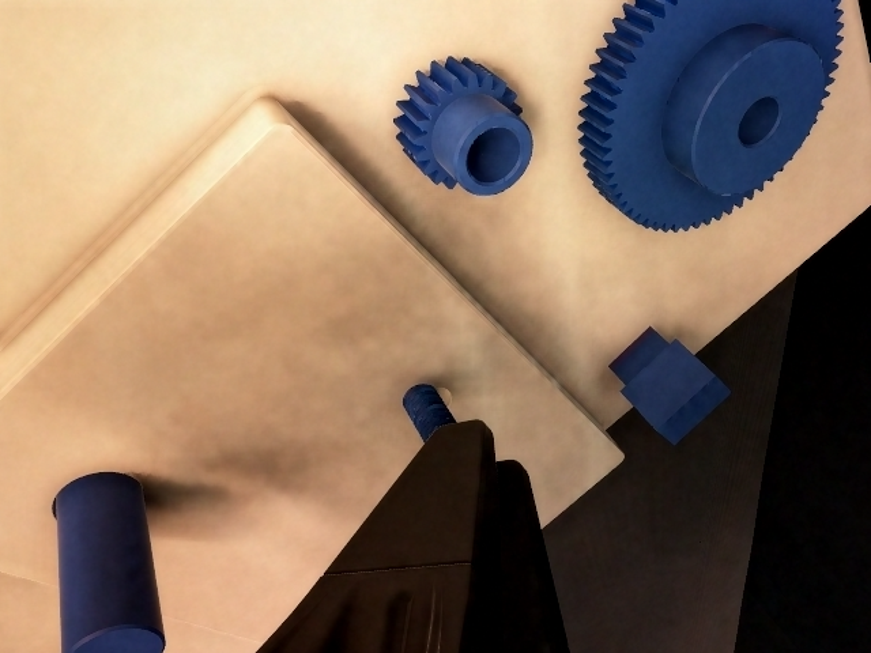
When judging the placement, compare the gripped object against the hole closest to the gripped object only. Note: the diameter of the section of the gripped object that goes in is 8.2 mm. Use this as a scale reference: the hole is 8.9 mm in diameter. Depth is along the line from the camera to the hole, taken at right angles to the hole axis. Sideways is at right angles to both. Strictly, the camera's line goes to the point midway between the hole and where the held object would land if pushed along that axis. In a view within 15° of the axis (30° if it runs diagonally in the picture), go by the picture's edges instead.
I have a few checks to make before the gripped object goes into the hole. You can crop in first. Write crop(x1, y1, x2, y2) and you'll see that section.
crop(340, 310, 480, 450)
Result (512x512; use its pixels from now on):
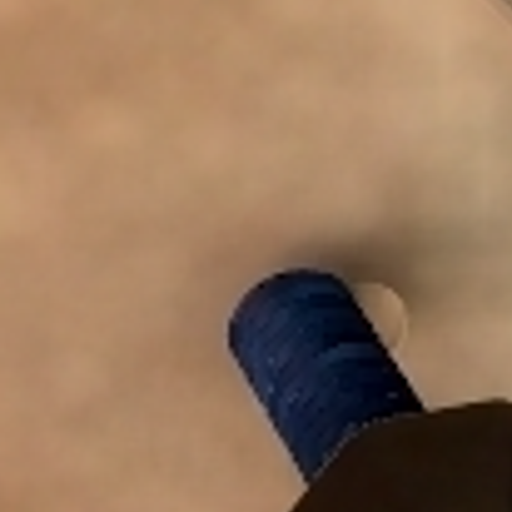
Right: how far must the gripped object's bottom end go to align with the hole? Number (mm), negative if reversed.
2.1
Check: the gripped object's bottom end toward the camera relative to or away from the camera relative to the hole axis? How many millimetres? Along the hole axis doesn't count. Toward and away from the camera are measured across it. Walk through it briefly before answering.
Leading end at (289, 319), hole at (340, 340)
Gap along the axis ≈ 2.0 mm
Pushed straight in, it lands at (277, 299)
Its miss has a component of 67.6 px toward the camera
Scale that way ≈ 10.71 px/mm
Offset = 67.6 / 10.71 = 6.3 mm
Answer: 6.3 mm toward
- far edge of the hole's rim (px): (364, 380)
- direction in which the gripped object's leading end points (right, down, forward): [-0.36, -0.49, 0.80]
